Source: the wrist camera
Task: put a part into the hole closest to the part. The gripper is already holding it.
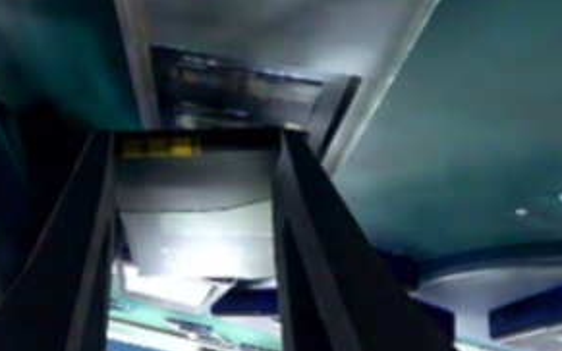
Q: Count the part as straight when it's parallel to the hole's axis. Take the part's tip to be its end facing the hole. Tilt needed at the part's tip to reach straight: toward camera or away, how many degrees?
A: Toward, 12°
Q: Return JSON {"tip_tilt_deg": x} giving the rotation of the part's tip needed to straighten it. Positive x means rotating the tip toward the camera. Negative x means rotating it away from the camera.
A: {"tip_tilt_deg": 12}
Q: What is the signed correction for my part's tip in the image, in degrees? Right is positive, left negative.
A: 11°
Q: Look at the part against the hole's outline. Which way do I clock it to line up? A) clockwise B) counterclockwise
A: A
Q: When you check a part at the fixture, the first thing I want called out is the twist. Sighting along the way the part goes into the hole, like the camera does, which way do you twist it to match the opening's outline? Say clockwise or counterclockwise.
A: clockwise
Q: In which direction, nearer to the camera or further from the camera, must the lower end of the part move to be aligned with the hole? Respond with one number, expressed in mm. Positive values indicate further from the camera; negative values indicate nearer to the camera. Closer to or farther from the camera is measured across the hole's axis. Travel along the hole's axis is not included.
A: -12.4
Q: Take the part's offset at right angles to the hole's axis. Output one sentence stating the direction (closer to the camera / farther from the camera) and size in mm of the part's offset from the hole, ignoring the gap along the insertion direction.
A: The part is 12.4 mm farther from the camera.
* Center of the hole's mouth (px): x=242, y=129
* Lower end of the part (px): x=196, y=196
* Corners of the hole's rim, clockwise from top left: x=146, y=43, x=365, y=76, x=309, y=188, x=166, y=162
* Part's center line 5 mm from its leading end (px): x=197, y=216
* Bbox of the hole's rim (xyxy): [146, 43, 365, 188]
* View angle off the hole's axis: 65 degrees
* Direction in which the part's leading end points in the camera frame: [0.02, -0.78, 0.63]
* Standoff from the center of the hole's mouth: 12.7 mm
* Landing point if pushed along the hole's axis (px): x=207, y=145
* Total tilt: 17 degrees
